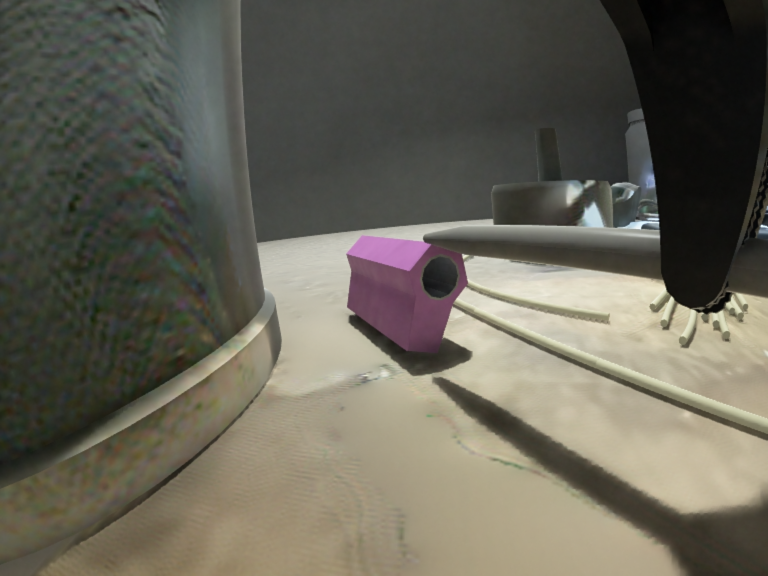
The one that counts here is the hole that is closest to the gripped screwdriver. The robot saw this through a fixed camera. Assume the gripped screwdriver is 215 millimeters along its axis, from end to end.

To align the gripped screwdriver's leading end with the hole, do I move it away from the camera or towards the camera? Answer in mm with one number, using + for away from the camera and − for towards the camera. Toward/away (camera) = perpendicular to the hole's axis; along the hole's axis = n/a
+6.2

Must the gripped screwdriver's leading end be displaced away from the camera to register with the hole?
yes

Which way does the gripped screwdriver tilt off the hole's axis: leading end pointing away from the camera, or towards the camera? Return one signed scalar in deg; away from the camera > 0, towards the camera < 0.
-1.4

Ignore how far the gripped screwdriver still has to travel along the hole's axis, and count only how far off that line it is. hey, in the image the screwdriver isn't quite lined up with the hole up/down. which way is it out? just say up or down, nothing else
up

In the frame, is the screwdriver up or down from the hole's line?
It's up from the line in the frame.

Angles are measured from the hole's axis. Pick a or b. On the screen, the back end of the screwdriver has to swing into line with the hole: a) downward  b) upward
a

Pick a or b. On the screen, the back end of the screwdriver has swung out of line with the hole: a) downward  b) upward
b

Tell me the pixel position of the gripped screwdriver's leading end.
(427, 238)

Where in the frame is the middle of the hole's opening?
(440, 277)

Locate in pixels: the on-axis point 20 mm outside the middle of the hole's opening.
(492, 291)

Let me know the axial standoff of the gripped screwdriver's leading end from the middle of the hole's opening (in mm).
0.9

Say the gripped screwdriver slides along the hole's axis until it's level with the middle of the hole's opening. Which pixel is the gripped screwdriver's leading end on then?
(425, 238)

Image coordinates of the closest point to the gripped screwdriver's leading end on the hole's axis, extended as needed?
(442, 278)

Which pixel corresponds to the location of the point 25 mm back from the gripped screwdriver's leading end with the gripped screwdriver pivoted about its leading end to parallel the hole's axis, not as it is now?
(497, 245)
